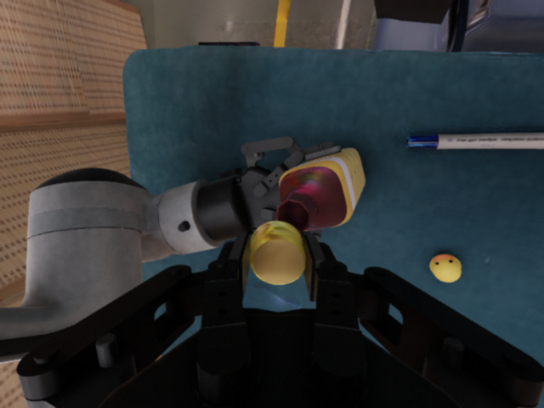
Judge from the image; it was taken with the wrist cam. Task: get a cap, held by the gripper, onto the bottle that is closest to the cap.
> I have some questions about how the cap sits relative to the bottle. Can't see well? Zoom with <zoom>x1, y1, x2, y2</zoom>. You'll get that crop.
<zoom>230, 180, 350, 300</zoom>
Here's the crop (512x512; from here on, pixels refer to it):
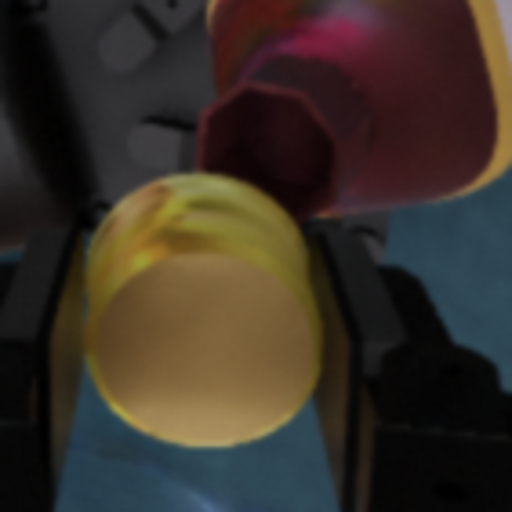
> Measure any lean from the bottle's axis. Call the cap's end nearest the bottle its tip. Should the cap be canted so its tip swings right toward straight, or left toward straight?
Right
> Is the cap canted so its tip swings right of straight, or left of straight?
Left
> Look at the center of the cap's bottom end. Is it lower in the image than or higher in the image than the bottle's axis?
lower
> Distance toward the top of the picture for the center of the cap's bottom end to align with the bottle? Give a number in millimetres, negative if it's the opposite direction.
8.6
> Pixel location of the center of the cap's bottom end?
(197, 275)
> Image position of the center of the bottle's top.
(266, 156)
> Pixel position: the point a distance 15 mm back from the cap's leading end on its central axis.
(199, 323)
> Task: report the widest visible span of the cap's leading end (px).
223 px
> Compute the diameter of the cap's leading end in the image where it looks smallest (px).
199 px
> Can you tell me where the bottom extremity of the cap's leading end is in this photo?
(197, 374)
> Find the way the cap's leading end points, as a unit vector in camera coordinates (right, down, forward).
[0.00, -0.28, 0.96]
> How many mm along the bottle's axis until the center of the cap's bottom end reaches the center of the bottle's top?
30.4 mm
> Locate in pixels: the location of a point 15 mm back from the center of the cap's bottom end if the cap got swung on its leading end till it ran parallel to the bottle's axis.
(155, 319)
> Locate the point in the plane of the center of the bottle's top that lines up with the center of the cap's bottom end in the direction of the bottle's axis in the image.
(265, 203)
